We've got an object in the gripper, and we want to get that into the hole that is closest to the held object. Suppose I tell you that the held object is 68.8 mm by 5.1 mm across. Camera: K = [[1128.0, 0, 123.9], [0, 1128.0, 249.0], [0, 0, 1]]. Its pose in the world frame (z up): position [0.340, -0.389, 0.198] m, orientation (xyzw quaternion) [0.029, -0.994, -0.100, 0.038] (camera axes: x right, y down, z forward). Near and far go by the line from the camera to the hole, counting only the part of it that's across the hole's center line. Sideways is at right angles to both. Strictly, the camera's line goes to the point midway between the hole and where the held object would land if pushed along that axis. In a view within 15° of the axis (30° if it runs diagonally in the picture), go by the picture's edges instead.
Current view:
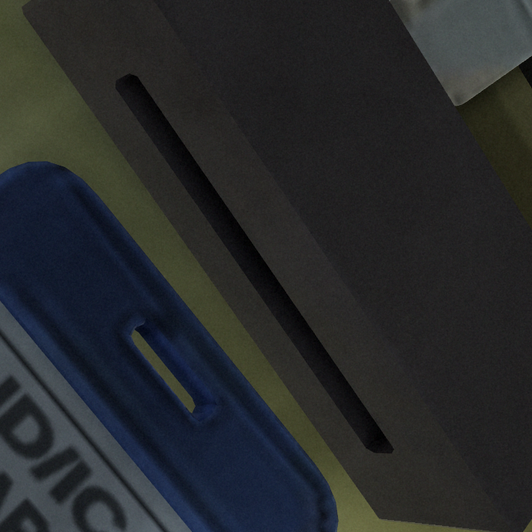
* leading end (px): [203, 333]
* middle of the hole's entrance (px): [258, 273]
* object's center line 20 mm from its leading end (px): [103, 431]
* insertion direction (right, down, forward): [0.65, -0.59, 0.47]
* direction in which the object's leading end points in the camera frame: [0.68, -0.61, 0.40]
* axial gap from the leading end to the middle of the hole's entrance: 0.016 m
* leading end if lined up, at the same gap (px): [191, 341]
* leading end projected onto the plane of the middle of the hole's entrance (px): [271, 264]
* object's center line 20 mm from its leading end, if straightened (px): [107, 431]

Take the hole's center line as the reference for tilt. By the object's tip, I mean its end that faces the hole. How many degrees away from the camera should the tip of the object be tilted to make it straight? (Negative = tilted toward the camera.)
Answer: 4°

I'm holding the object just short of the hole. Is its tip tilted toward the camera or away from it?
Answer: Toward the camera.

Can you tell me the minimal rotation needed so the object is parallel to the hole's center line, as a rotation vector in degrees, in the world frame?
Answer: [3, -3, 0]

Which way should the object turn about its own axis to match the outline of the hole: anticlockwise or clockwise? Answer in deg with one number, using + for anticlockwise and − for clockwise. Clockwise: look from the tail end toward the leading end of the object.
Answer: -7

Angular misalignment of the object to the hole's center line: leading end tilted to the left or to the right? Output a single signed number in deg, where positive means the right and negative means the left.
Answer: +1

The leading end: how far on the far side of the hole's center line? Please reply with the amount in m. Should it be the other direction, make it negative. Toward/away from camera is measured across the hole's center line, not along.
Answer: -0.004

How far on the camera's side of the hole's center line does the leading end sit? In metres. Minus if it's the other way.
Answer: +0.004

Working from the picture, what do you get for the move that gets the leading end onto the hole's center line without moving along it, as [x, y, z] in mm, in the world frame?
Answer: [1.1, 2.1, -3.5]
